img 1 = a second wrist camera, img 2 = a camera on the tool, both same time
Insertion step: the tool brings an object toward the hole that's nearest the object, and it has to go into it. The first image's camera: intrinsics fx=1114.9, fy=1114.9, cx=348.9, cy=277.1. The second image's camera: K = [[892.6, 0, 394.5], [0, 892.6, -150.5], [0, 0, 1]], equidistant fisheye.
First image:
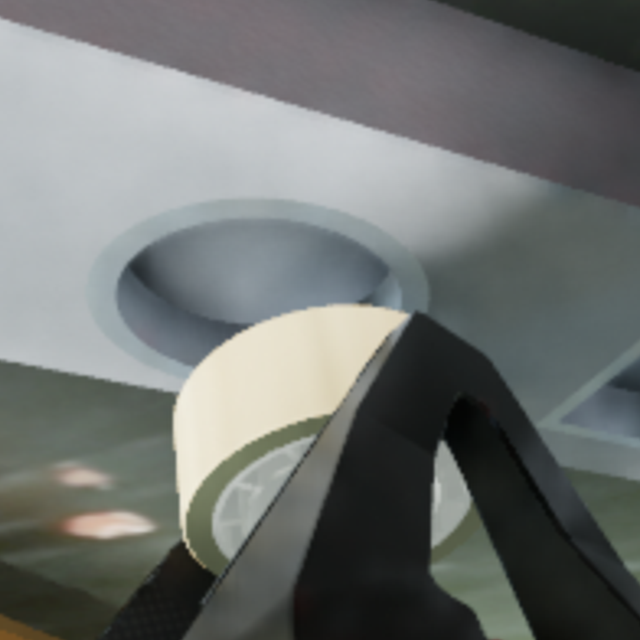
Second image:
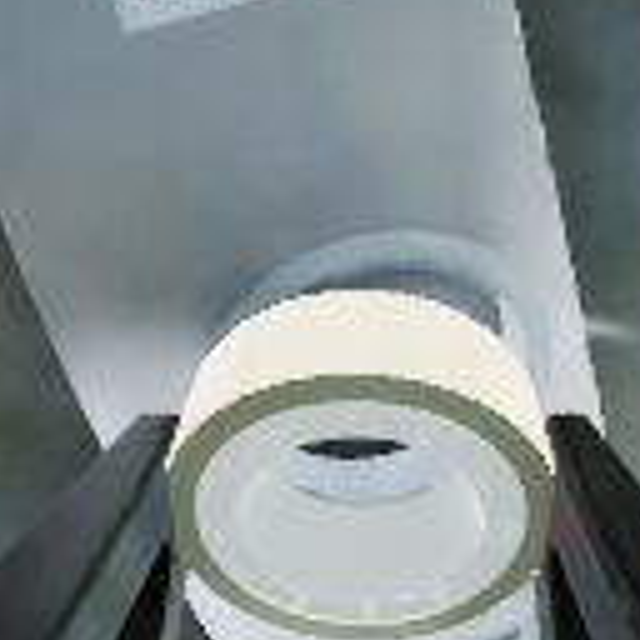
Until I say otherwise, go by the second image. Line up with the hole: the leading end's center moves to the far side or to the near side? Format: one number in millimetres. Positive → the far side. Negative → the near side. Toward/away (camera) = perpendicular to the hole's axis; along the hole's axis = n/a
8.3
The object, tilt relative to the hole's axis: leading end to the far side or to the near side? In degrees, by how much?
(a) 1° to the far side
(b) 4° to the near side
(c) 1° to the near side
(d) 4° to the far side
d
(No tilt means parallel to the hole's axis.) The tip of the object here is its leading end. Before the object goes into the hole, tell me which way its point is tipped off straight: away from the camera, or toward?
Away
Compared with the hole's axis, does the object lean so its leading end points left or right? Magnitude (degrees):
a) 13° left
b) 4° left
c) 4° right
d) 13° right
d
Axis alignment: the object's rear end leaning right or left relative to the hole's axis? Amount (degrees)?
13° left
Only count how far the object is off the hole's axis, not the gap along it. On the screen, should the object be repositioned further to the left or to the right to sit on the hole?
It should be repositioned further to the right.
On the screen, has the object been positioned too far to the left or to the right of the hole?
It has been positioned too far to the left.
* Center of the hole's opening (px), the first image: (259, 305)
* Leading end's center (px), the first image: (324, 409)
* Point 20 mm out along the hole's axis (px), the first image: (256, 423)
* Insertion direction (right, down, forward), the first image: [-0.03, -0.82, 0.58]
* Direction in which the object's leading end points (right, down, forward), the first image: [-0.17, -0.69, 0.70]
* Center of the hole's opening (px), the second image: (385, 388)
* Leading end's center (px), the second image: (363, 434)
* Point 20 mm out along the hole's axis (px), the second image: (423, 470)
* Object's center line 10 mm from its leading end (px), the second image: (361, 484)
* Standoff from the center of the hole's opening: 18.8 mm
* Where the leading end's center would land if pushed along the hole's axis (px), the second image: (334, 357)
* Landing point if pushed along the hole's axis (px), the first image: (322, 298)
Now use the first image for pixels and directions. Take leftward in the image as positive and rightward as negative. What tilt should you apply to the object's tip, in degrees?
-8°
